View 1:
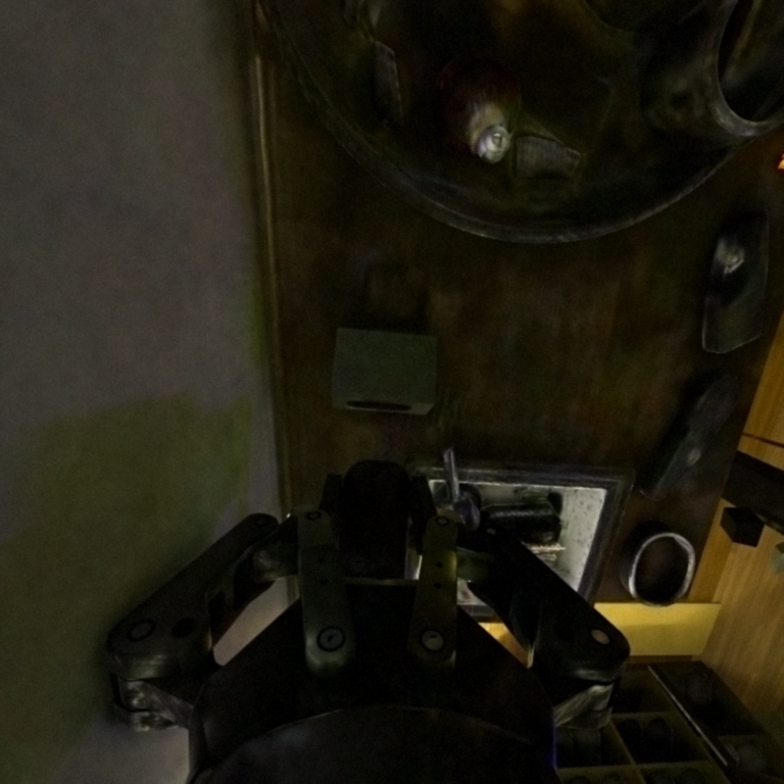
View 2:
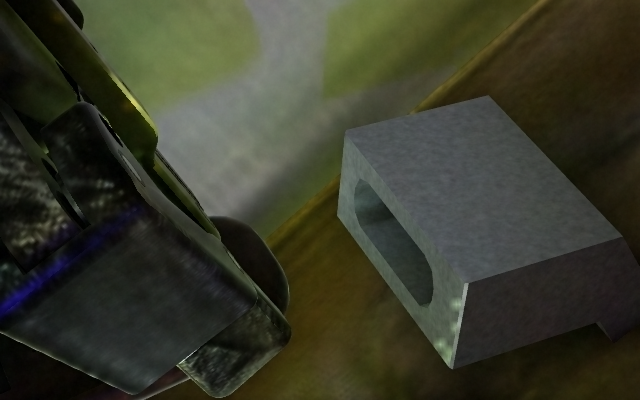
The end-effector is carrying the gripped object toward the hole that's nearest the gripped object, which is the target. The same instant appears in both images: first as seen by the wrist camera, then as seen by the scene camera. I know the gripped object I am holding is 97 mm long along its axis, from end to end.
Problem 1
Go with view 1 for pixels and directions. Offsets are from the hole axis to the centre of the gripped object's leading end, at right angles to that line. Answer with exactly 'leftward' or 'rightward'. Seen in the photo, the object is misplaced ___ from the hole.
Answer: rightward
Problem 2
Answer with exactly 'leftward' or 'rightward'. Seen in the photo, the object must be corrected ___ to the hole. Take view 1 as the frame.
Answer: leftward
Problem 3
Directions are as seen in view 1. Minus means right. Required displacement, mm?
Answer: 2.0 mm
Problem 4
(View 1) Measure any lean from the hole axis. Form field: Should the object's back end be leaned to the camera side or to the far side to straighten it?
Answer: The back end should be leaned 12° to the camera side.
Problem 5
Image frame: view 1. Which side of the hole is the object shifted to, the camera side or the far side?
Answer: The camera side, 6.6 mm.
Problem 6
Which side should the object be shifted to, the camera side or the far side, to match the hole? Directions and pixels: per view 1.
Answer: The far side, 6.6 mm.
